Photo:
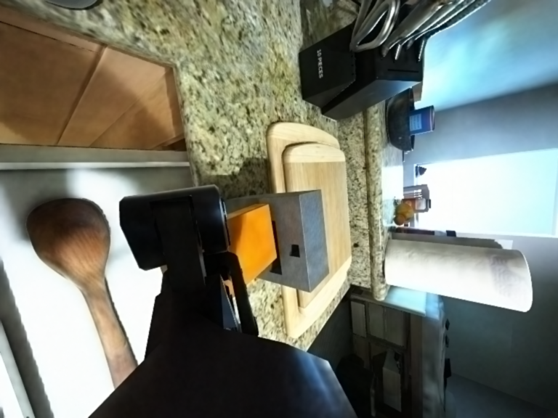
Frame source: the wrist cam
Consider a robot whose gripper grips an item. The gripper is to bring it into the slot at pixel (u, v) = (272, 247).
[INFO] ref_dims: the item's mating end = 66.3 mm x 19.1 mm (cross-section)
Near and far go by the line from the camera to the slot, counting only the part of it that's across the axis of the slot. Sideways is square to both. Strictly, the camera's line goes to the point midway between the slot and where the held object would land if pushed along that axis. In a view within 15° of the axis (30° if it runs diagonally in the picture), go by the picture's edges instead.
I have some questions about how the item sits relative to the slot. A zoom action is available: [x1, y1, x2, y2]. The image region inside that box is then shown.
[160, 160, 320, 320]
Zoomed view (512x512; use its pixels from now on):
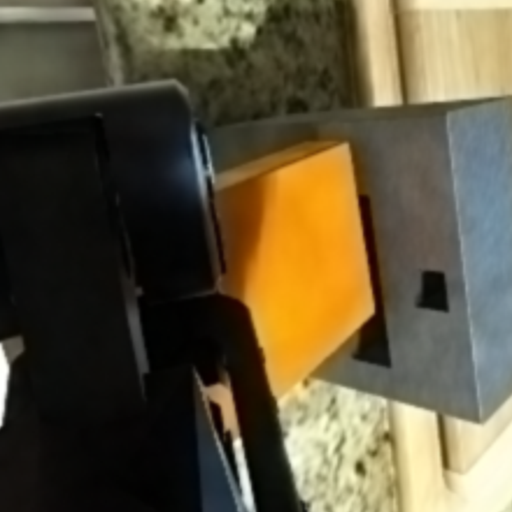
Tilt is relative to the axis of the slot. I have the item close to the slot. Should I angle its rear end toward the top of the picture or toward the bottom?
Top
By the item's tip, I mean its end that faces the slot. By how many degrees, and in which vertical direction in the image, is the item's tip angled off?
7° up
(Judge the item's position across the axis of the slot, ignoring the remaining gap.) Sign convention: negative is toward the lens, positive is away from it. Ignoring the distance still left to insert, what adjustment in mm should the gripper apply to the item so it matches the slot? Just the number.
11.4
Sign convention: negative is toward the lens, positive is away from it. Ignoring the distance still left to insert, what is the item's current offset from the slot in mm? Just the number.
-11.4
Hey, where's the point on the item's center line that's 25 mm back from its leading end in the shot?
(300, 253)
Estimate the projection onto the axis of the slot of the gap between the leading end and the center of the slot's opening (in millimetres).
8.5 mm
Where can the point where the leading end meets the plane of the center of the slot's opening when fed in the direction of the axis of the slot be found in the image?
(356, 221)
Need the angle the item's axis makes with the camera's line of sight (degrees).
40 degrees
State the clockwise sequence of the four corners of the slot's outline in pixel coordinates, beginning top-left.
(328, 194), (369, 195), (391, 368), (351, 358)
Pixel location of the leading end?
(341, 227)
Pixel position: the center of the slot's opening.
(359, 280)
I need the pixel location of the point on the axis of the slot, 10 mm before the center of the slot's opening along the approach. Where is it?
(342, 289)
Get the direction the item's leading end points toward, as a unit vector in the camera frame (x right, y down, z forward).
[0.49, -0.25, 0.83]
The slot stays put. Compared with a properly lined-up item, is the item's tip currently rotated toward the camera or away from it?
The tip is rotated 5° away from the camera.
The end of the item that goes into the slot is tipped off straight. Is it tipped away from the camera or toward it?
away
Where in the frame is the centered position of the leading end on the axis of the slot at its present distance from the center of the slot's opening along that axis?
(345, 288)
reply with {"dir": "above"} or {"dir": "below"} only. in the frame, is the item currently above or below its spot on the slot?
{"dir": "above"}
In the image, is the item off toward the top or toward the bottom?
Top
